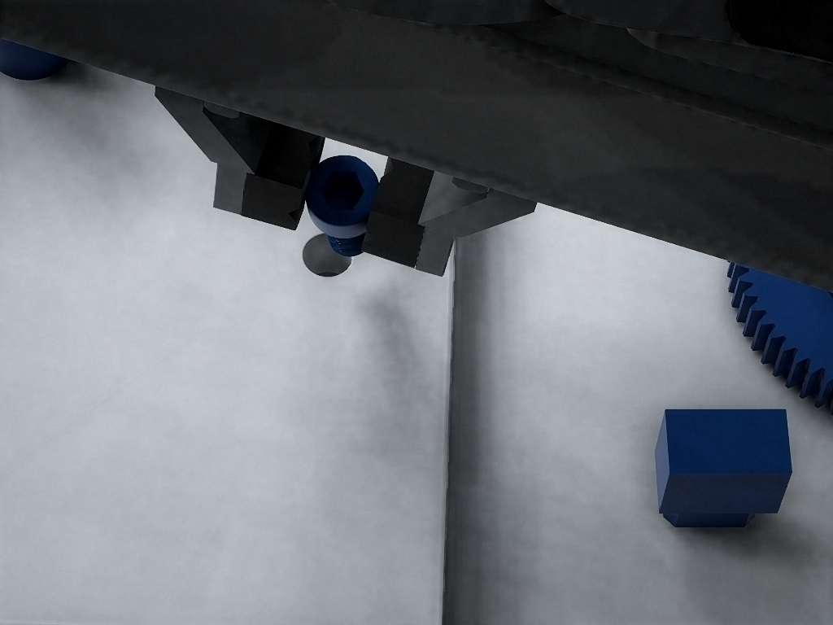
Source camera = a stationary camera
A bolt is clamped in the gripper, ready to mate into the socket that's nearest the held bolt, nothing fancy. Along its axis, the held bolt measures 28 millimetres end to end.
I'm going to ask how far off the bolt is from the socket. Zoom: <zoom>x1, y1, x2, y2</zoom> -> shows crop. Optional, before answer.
<zoom>230, 110, 520, 400</zoom>
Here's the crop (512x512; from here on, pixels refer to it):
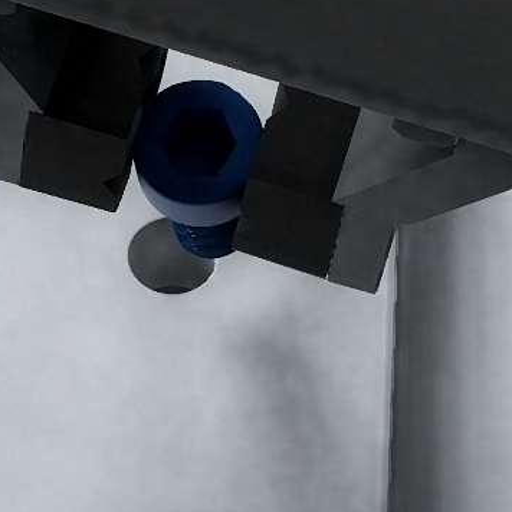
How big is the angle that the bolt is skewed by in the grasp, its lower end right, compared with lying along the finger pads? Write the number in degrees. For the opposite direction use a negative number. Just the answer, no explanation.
5
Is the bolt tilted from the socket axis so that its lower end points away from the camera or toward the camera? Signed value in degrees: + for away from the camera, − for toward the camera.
16
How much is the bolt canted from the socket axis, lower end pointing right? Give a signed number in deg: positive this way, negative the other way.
3
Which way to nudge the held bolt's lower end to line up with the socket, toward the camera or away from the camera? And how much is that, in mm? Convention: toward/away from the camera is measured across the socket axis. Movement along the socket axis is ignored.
away, 1.4 mm
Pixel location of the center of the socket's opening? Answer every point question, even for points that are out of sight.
[172, 255]
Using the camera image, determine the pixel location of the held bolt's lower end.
[212, 220]
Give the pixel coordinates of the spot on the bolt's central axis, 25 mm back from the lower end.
[199, 151]
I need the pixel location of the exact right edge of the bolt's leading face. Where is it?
[253, 220]
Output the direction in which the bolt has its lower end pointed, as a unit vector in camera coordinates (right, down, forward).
[0.03, 0.24, 0.97]
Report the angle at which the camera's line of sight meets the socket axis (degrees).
31 degrees
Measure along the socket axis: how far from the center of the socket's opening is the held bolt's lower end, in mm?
9.2 mm
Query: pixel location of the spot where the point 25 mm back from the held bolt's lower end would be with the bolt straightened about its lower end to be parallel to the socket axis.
[214, 86]
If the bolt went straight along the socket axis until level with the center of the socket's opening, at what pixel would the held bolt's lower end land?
[211, 267]
